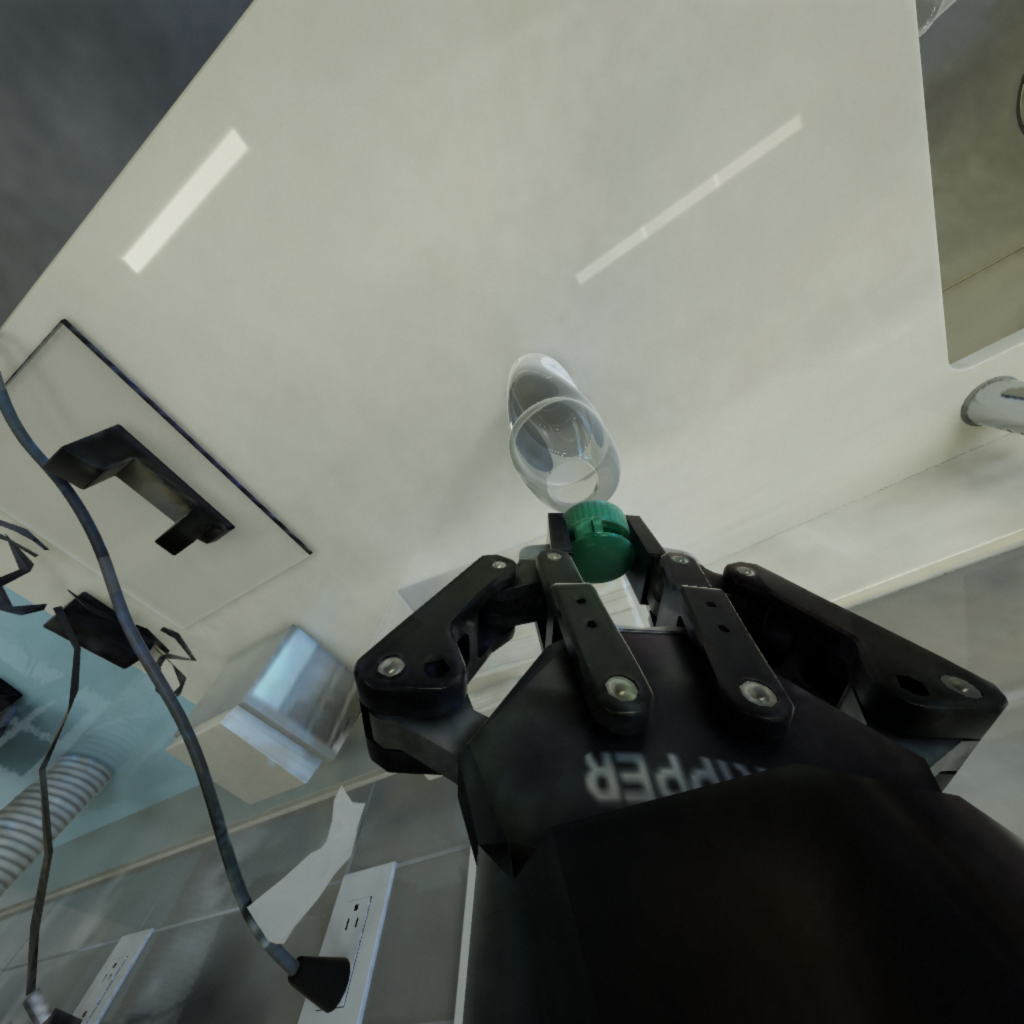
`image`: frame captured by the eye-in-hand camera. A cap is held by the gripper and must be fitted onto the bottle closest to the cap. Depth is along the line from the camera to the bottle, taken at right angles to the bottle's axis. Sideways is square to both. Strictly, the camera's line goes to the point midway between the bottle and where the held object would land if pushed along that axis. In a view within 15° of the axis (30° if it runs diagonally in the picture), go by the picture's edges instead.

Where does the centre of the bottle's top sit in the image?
[571, 480]
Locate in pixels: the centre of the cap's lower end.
[591, 526]
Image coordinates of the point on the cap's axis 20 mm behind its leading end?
[598, 559]
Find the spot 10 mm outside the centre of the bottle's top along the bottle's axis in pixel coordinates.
[574, 490]
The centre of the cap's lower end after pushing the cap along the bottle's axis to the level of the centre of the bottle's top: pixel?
[585, 506]
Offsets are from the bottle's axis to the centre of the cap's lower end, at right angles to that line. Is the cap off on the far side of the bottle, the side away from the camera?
Yes
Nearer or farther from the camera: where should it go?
nearer
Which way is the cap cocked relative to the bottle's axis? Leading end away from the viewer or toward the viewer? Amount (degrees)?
Toward, 10°
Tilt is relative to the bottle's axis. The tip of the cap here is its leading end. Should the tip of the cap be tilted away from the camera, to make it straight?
Yes
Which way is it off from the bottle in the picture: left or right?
Right
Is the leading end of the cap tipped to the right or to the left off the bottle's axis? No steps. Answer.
Right
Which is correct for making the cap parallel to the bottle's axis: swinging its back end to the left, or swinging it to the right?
Right
